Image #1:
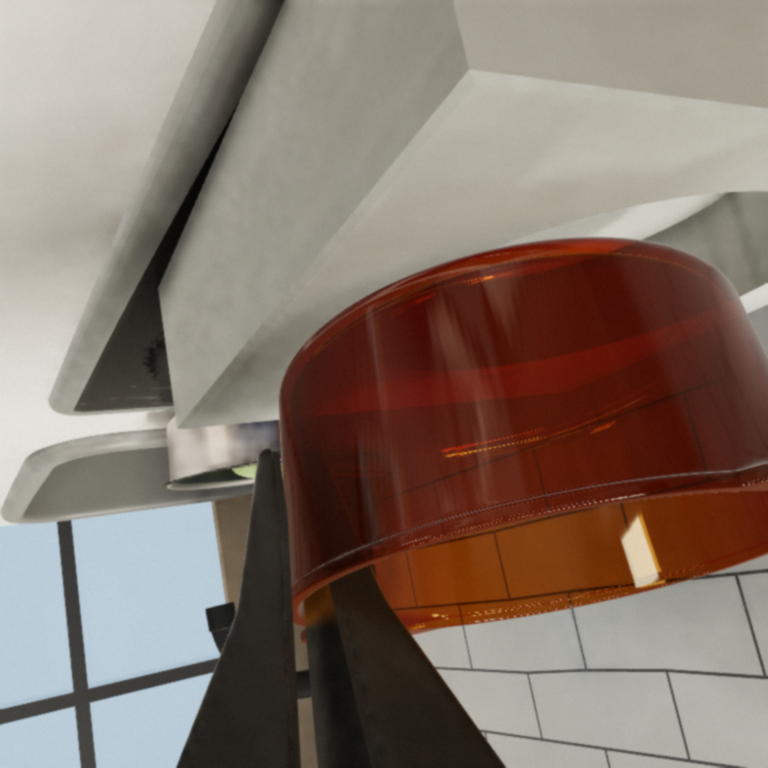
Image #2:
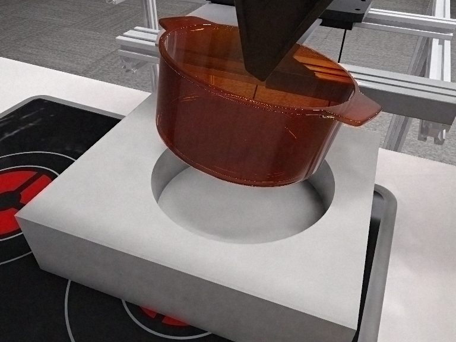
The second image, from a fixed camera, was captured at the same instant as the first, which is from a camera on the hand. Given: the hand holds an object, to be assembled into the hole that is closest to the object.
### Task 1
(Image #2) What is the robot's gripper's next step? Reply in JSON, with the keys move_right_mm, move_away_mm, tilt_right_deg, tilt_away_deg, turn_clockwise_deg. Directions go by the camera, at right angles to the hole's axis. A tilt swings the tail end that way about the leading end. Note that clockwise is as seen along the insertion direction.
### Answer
{"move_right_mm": 2.0, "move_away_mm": -17.3, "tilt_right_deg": -12, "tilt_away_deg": -4, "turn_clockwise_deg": 0}
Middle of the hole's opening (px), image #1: x=583, y=302
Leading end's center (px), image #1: x=500, y=363
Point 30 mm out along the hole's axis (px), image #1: x=624, y=462
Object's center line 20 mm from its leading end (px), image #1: x=526, y=467
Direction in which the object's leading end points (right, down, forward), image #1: [-0.15, -0.89, 0.42]
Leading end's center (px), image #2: x=239, y=136
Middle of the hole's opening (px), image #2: x=242, y=173
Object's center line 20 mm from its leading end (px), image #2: x=250, y=98
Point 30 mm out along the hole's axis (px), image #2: x=245, y=116
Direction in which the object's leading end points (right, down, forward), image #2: [-0.22, 0.79, 0.58]
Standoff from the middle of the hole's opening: 8 mm
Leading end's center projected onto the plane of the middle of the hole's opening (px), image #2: x=239, y=150
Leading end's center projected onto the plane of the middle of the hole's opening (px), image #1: x=490, y=319
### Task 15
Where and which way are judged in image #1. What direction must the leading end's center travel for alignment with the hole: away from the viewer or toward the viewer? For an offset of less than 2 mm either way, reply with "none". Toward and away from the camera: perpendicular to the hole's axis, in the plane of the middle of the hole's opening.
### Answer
Away
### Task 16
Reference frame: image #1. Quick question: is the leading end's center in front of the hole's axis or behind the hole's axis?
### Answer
In front
